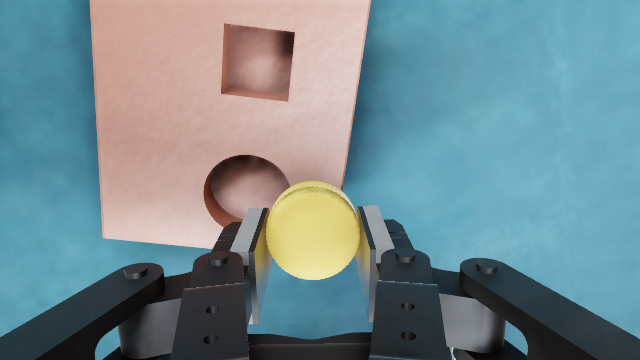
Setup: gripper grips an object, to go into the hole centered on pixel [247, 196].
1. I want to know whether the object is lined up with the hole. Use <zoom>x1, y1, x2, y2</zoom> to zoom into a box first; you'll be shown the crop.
<zoom>140, 40, 460, 360</zoom>
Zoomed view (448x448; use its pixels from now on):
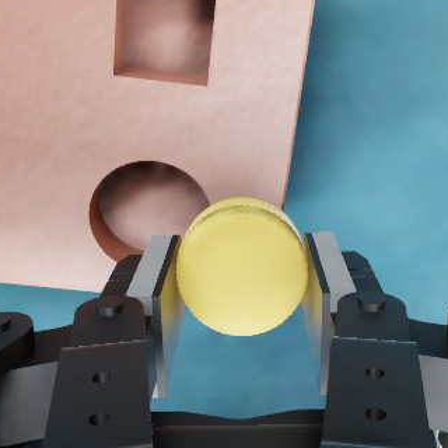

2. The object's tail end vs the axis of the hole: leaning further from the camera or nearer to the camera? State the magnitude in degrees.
Nearer, 17 deg

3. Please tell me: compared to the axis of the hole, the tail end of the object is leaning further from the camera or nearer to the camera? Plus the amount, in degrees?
Nearer, 17 deg

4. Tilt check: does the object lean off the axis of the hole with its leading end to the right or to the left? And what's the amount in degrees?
Right, 3 deg

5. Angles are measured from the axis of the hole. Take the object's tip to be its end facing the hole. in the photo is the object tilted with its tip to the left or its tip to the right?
right

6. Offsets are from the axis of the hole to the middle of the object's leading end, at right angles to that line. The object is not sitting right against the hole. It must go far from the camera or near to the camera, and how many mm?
Near to the camera, by 3.5 mm.

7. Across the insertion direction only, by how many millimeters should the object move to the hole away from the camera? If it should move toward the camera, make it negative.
-3.5 mm

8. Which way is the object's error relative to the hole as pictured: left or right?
Right

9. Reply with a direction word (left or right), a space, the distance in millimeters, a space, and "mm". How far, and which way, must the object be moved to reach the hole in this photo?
left 24.6 mm
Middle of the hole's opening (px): (150, 218)
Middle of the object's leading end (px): (242, 256)
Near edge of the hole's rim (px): (157, 161)
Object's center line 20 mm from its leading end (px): (242, 272)
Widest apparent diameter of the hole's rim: 124 px
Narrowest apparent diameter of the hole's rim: 111 px
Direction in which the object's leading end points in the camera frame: [-0.01, -0.07, 1.00]
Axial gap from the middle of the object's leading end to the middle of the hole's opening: 7.1 mm
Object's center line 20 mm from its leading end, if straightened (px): (242, 297)
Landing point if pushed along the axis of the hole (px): (242, 244)
